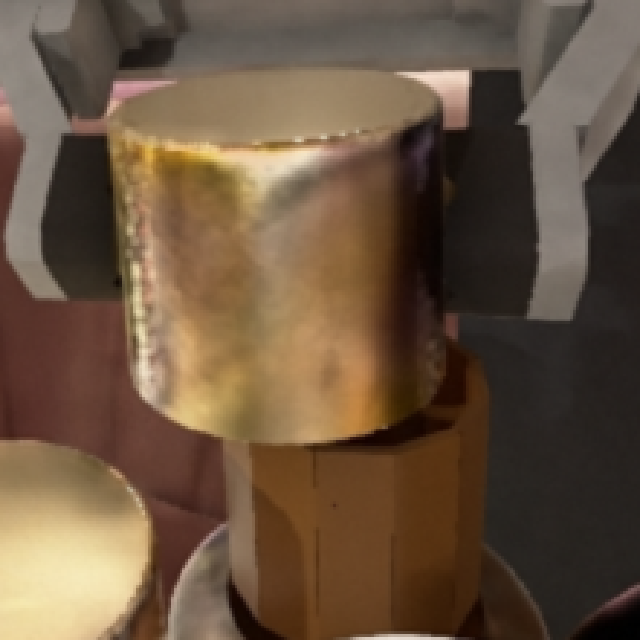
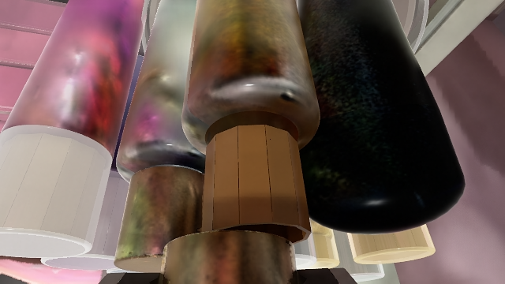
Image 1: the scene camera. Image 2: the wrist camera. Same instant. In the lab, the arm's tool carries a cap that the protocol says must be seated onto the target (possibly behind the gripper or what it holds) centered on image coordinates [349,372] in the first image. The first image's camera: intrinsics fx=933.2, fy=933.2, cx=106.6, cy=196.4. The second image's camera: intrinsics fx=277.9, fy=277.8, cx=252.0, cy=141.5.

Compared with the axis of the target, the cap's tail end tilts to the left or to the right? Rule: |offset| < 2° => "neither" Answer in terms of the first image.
neither

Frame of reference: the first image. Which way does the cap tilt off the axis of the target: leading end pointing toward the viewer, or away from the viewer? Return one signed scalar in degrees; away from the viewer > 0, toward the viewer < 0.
-3

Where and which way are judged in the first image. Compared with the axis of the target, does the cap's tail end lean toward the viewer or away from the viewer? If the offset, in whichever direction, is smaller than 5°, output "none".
none

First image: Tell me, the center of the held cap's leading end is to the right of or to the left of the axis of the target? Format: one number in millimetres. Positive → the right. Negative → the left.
-9

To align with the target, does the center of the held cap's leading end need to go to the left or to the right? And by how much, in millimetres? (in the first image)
right, 9 mm
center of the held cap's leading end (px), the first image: (282, 358)
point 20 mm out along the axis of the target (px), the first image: (350, 233)
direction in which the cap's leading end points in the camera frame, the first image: [0.10, 0.94, 0.32]
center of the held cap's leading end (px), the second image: (230, 250)
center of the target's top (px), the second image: (256, 238)
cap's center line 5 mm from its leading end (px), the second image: (229, 267)
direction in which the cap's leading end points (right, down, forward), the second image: [-0.03, -0.81, 0.58]
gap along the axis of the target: 3 mm
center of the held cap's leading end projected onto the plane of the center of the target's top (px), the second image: (230, 241)
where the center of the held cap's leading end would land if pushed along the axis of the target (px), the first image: (283, 375)
